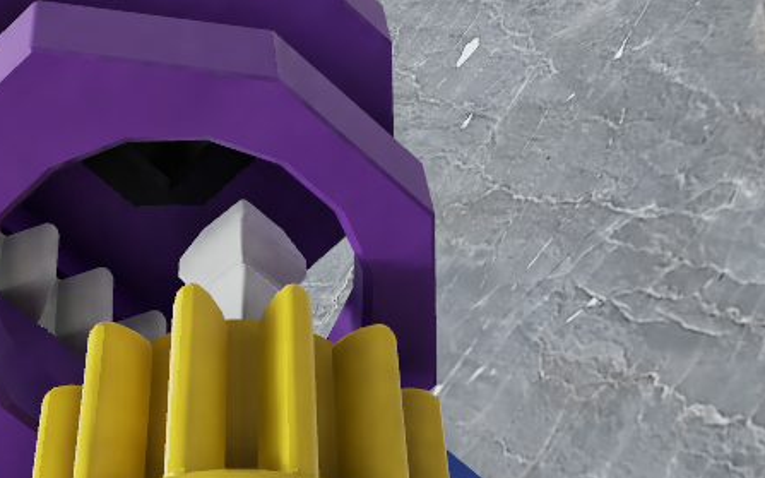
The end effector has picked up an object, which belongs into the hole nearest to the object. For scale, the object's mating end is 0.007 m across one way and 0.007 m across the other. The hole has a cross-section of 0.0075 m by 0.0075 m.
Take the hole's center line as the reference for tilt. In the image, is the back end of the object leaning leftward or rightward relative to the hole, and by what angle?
Leftward, 3°

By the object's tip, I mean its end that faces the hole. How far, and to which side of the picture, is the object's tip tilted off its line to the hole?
3° to the right

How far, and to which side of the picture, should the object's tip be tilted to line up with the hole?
3° to the left

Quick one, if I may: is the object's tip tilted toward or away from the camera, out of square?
Toward

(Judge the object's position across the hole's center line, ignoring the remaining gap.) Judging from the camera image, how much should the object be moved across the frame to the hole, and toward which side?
5.7 mm toward the left

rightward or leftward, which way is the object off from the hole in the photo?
rightward

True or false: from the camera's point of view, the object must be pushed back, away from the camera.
True

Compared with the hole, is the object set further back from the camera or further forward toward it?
Further forward
